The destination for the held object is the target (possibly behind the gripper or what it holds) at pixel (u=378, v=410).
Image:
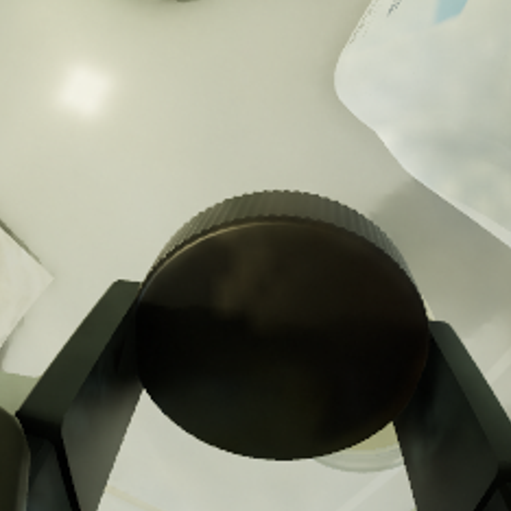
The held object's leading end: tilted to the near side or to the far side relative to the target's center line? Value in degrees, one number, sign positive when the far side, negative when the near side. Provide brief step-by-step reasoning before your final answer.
Leading end at (280, 322)
10 mm back along its center line: (278, 355)
If it were straight, that would be at (280, 350)
The difference has a component of 4.4 px to the far side
At about 5.1 px/mm, that's 4.4 / 5.1 = 0.9 mm
Its rear end leans asin(0.9 / 10) = 5° that way, so its leading end points to the near side
So: -5
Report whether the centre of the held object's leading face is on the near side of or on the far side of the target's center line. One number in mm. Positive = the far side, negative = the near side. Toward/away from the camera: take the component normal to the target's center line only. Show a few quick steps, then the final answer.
Leading end at (280, 322), target at (378, 410)
Gap along the axis ≈ 6.8 mm
Pushed straight on, it lands at (280, 306)
Its miss has a component of 121.6 px to the near side
Scale that way ≈ 3.81 px/mm
Offset = 121.6 / 3.81 = 31.9 mm
So: -31.9
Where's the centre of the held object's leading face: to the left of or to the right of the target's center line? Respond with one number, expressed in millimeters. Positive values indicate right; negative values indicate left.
-16.7
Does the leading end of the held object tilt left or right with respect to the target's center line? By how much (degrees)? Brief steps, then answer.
Leading end at (280, 322)
10 mm back along its center line: (278, 355)
If it were straight, that would be at (280, 350)
The difference has a component of 3.2 px left
At about 5.92 px/mm, that's 3.2 / 5.92 = 0.5 mm
Its rear end leans asin(0.5 / 10) = 3° that way, so its leading end points right
So: 3 degrees right
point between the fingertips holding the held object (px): (276, 340)
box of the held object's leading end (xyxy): [147, 189, 416, 417]
